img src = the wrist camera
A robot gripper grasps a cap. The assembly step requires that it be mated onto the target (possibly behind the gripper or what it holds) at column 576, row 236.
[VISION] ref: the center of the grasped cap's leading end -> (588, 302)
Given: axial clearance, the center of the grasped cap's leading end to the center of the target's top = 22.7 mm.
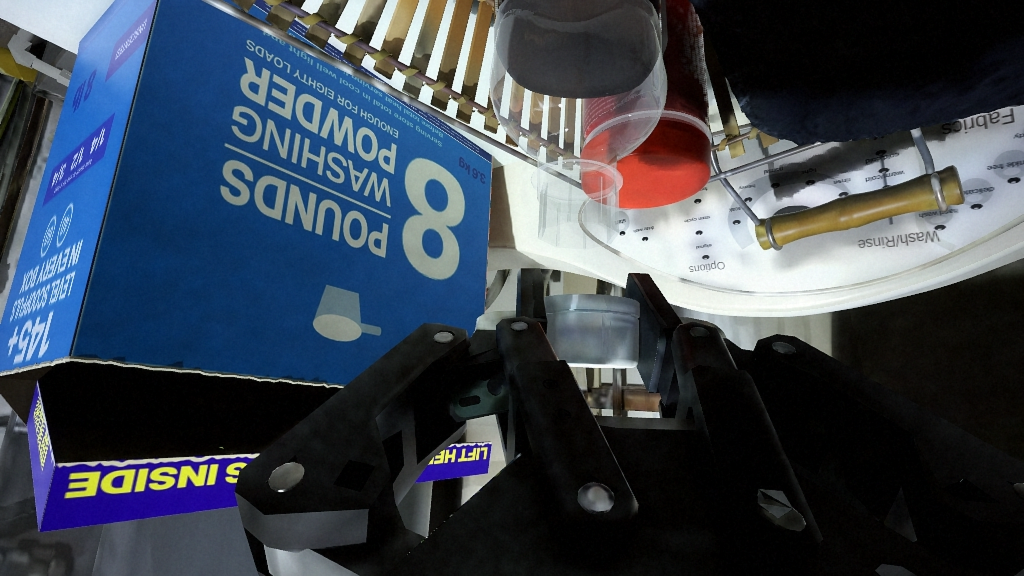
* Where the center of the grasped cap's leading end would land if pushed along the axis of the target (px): (589, 233)
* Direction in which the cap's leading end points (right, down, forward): [0.05, -0.98, 0.18]
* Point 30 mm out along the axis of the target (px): (574, 326)
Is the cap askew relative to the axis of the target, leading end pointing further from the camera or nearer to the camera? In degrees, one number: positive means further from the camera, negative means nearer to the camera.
-4
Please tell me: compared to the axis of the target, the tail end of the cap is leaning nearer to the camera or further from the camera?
Further
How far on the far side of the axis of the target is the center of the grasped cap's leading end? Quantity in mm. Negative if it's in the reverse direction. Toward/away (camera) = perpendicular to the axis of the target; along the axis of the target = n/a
-2.7
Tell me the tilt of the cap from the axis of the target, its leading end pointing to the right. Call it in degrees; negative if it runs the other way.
0
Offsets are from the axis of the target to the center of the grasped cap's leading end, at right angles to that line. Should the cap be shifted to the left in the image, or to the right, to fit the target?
It should be shifted to the left.
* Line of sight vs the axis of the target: 69 degrees
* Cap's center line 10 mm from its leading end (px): (587, 334)
